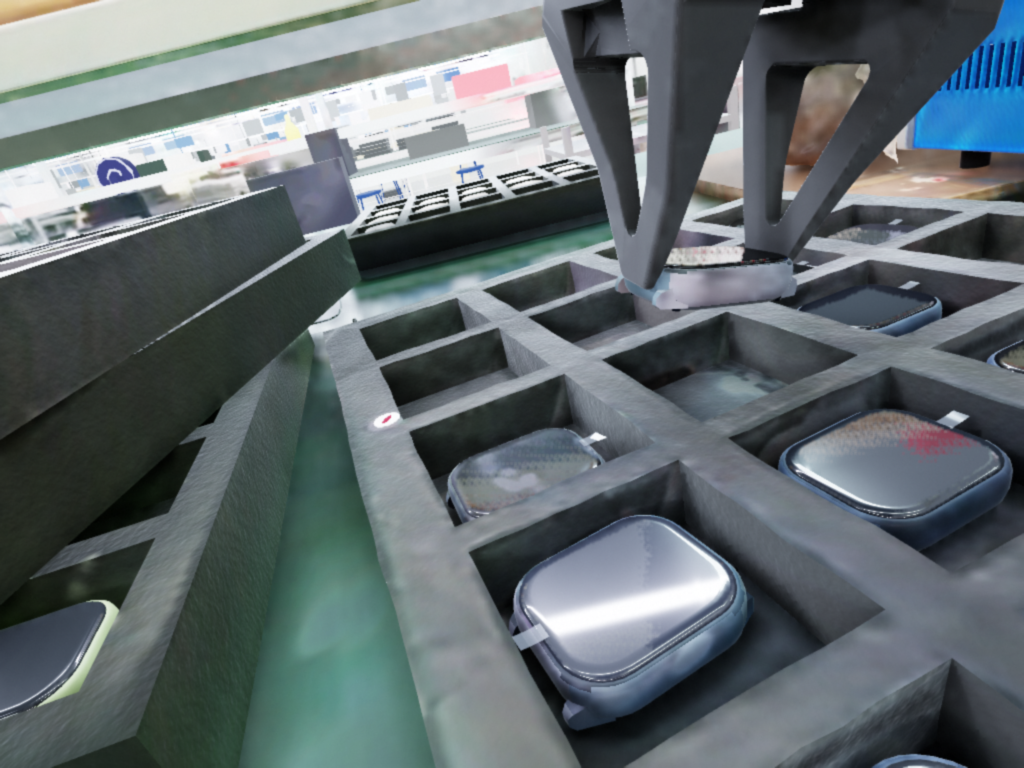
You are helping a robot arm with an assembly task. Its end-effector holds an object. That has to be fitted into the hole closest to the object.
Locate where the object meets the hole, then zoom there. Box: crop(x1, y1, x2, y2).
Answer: crop(410, 60, 910, 560)
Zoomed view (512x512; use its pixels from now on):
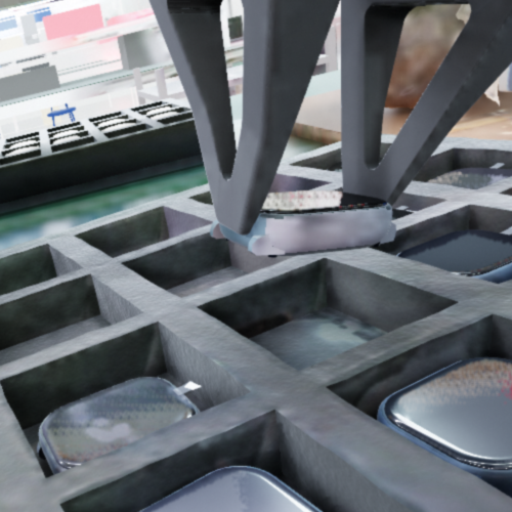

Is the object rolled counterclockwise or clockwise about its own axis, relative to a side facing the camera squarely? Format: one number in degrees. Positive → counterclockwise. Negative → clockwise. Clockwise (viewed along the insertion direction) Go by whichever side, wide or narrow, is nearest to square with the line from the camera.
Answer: +35

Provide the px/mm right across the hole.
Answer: 3.2

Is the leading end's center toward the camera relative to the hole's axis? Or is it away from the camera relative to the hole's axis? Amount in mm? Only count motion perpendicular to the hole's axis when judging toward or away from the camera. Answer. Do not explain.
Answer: toward, 2.8 mm

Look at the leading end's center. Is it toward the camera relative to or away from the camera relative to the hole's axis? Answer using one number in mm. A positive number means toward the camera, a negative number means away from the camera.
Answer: +2.8

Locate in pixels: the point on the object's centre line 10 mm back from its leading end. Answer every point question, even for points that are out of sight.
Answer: (301, 213)

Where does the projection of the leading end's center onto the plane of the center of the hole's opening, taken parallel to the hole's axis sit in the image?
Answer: (303, 309)

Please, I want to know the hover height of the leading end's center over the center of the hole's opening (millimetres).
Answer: 22.4 mm

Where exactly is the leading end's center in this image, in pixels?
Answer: (298, 245)

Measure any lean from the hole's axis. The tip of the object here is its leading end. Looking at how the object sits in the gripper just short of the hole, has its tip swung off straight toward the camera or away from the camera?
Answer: Its tip has swung 8° toward the camera.

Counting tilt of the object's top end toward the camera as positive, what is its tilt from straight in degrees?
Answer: -8°

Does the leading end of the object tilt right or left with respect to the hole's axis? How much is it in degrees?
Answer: left, 9°

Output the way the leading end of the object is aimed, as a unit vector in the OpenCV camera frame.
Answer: [0.03, 0.93, 0.35]

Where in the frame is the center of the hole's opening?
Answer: (314, 305)
